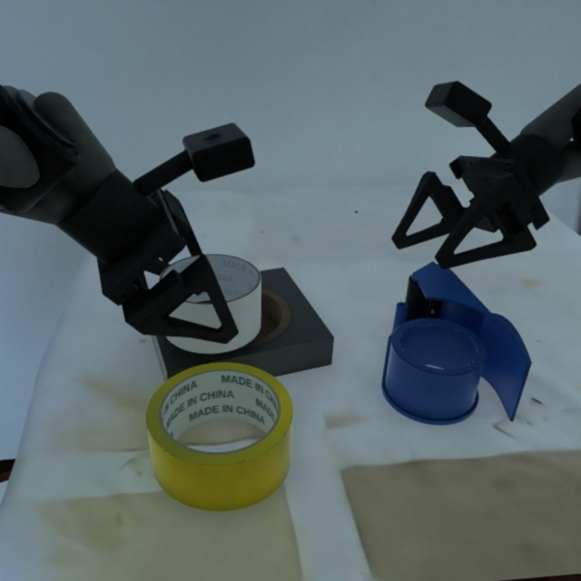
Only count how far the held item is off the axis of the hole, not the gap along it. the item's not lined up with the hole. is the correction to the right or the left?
to the right

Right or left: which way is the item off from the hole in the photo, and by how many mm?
Left, 19.3 mm

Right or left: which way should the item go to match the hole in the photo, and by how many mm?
Right, 19.3 mm

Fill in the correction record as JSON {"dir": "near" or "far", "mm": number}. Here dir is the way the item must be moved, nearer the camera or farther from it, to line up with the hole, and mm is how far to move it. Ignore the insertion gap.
{"dir": "far", "mm": 18.7}

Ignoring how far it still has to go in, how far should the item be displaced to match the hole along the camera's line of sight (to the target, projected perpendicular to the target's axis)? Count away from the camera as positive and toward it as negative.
+18.7 mm
